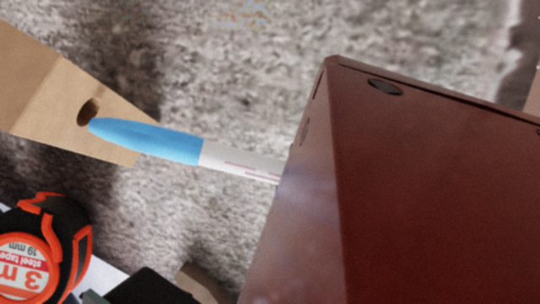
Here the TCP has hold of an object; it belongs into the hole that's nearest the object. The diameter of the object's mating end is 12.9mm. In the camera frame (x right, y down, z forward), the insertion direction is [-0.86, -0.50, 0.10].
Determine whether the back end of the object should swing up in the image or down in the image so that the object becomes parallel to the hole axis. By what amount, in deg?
17° down
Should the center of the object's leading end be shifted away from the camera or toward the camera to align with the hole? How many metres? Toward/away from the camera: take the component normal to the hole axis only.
0.0010 m away
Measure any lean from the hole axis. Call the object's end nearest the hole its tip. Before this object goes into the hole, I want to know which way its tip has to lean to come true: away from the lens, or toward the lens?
Away from the lens
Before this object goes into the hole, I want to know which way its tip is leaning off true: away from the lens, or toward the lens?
Toward the lens
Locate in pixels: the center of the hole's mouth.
[88, 111]
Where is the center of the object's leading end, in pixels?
[88, 123]
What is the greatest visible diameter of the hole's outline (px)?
34
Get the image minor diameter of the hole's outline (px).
16
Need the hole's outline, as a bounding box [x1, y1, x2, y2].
[76, 96, 100, 126]
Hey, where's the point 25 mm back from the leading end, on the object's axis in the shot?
[147, 138]
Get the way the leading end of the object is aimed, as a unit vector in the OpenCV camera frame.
[-0.96, -0.25, -0.12]
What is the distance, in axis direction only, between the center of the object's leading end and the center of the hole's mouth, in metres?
0.0033
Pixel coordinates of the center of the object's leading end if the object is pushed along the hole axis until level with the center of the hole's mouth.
[81, 119]
